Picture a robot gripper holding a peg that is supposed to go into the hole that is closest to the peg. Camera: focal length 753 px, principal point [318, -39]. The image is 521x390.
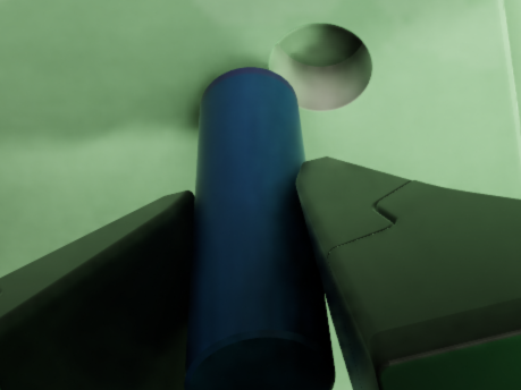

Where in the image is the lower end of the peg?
[249, 106]

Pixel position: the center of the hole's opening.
[320, 68]

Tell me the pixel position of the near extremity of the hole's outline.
[324, 24]

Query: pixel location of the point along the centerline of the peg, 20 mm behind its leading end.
[252, 191]

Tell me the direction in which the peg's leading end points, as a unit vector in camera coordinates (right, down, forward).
[-0.10, -0.42, 0.90]

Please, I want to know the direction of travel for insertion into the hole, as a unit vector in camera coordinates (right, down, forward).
[0.00, -0.42, 0.91]

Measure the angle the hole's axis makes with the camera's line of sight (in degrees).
33

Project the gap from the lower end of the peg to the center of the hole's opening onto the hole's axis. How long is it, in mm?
2 mm

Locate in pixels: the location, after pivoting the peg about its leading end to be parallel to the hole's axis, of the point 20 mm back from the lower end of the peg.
[237, 190]

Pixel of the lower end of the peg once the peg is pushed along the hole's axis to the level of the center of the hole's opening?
[250, 98]

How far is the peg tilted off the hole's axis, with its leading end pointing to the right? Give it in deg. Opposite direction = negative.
-6

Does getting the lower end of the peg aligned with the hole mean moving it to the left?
no

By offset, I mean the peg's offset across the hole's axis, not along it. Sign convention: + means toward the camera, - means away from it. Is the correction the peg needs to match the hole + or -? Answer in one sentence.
The correction is +.
